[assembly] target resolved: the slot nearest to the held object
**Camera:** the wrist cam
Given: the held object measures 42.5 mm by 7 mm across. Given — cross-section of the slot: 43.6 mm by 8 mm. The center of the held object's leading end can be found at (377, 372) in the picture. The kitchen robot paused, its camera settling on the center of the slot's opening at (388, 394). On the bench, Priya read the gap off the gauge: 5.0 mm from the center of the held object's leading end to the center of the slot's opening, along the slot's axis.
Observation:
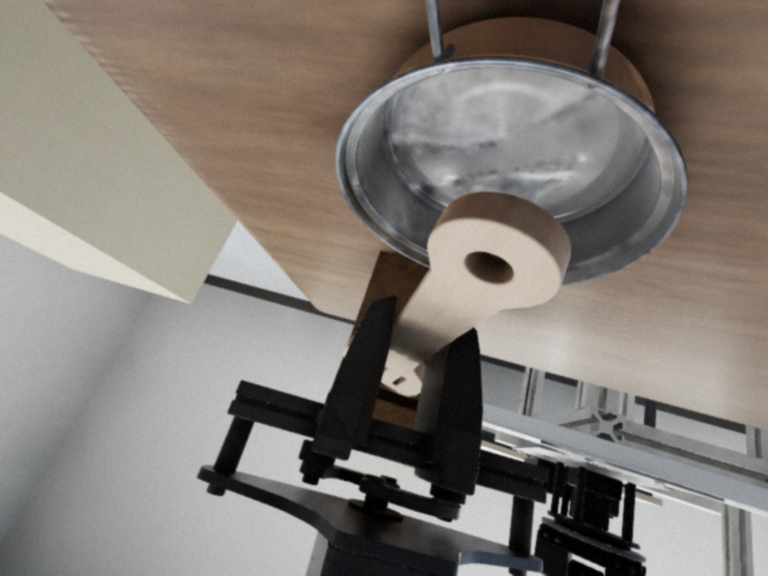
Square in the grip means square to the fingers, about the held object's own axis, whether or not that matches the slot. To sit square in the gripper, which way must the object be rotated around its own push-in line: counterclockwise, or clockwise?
It must be rotated counterclockwise, by 13 degrees.

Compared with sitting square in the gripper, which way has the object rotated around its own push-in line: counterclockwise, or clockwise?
It has rotated clockwise, by 13 degrees.

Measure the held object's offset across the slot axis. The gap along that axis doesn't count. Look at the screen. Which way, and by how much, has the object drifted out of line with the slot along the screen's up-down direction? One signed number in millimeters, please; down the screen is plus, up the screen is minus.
-10.9 mm

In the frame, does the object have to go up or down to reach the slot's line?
It has to go down in the frame.

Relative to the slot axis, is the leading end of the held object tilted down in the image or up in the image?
Down

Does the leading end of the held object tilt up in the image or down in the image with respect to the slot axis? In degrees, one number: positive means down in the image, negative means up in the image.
2

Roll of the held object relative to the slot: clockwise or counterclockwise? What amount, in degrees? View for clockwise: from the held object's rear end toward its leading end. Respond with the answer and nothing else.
Clockwise, 11°

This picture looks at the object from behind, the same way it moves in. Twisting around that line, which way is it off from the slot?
Clockwise.

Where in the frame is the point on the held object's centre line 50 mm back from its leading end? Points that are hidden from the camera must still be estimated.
(395, 354)

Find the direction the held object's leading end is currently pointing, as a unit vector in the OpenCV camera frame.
[-0.17, 0.37, 0.91]

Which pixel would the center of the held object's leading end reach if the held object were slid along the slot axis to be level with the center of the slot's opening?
(376, 373)
